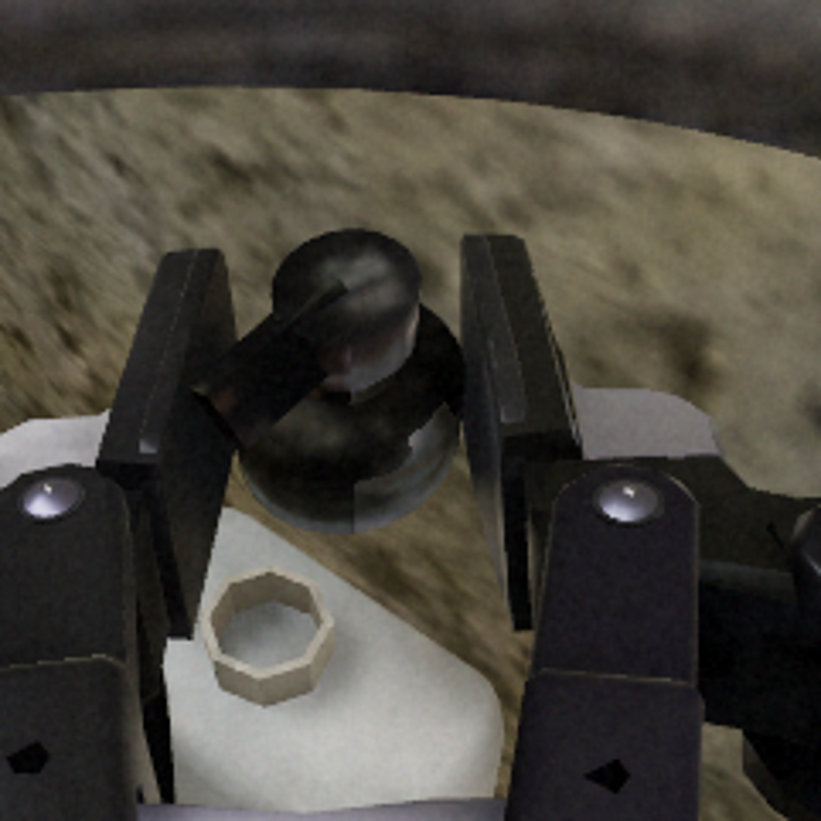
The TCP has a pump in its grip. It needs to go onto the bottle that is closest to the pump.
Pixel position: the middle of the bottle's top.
[265, 619]
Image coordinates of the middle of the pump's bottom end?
[348, 439]
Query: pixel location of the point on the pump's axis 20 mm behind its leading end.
[346, 343]
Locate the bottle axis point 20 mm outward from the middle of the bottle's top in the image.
[254, 543]
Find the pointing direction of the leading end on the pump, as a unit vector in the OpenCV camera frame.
[0.00, 0.46, 0.89]
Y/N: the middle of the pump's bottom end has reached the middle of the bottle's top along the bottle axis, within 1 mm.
no
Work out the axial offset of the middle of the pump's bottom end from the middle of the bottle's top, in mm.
49.8 mm
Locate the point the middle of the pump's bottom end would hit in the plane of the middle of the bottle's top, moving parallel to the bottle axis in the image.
[355, 656]
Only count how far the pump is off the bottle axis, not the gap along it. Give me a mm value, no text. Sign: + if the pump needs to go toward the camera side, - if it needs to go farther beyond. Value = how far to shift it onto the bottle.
-7.5
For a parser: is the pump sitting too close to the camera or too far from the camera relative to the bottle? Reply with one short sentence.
It is too close to the camera.
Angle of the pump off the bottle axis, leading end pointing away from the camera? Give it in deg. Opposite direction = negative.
10
